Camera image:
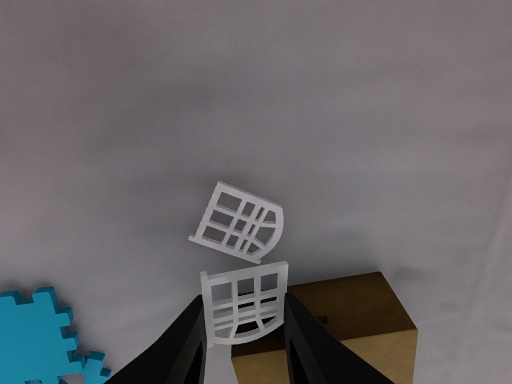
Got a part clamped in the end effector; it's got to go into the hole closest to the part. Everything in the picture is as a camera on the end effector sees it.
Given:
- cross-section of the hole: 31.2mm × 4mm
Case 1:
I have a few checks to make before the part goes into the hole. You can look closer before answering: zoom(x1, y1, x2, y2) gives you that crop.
zoom(90, 104, 370, 384)
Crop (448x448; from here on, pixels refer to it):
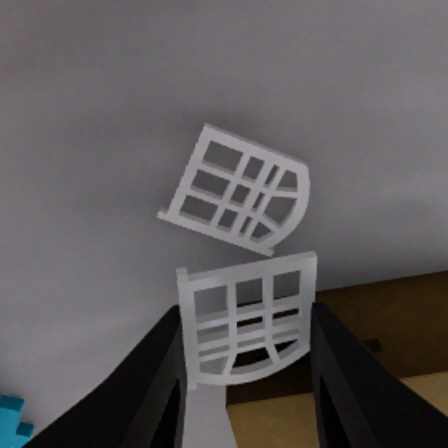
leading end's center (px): (250, 377)
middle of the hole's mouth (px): (317, 354)
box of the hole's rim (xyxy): [255, 337, 383, 371]
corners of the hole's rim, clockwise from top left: (255, 357), (378, 337), (383, 351), (255, 371)
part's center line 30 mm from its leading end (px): (249, 276)
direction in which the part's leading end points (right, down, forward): [0.00, 0.91, 0.42]
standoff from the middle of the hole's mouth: 0.003 m
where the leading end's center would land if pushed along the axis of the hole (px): (252, 385)
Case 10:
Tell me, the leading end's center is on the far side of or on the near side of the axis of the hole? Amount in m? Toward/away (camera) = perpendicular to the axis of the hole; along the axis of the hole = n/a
near side, 0.004 m
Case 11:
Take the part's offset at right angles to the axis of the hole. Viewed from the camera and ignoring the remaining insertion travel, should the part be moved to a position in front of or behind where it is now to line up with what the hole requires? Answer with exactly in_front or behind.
behind
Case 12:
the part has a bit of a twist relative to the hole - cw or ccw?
ccw
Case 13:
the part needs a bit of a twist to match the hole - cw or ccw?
cw
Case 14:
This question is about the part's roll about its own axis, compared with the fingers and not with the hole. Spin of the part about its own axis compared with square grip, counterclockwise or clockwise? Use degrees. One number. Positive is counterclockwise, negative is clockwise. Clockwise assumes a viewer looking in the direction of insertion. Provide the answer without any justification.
+15
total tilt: 10°
